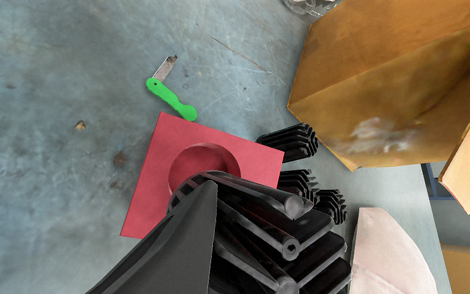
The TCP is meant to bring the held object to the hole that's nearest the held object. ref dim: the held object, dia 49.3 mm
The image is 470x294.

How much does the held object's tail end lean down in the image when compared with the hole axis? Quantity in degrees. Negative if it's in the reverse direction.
0
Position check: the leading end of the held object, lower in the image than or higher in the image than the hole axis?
Lower
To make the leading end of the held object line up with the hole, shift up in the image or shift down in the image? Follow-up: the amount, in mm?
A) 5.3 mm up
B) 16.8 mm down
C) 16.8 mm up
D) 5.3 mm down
C
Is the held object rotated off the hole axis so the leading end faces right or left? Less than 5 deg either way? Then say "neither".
neither
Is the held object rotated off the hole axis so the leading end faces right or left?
Left
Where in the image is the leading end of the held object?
(210, 213)
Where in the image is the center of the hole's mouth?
(206, 179)
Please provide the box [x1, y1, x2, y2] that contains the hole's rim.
[168, 142, 241, 216]
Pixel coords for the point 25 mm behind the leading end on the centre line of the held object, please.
(223, 226)
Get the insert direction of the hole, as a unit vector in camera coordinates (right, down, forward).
[-0.31, 0.06, 0.95]
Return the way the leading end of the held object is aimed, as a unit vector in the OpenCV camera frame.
[-0.34, 0.07, 0.94]
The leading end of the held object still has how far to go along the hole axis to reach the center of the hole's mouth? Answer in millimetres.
Can't tell exactly when looking along the axis: roughly 25 to 41 mm. A side view would help.
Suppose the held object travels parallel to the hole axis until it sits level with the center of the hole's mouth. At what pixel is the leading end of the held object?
(202, 203)
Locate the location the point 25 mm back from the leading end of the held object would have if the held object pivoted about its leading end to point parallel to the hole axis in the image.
(221, 227)
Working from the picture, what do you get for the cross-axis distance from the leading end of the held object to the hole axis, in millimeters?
17.1
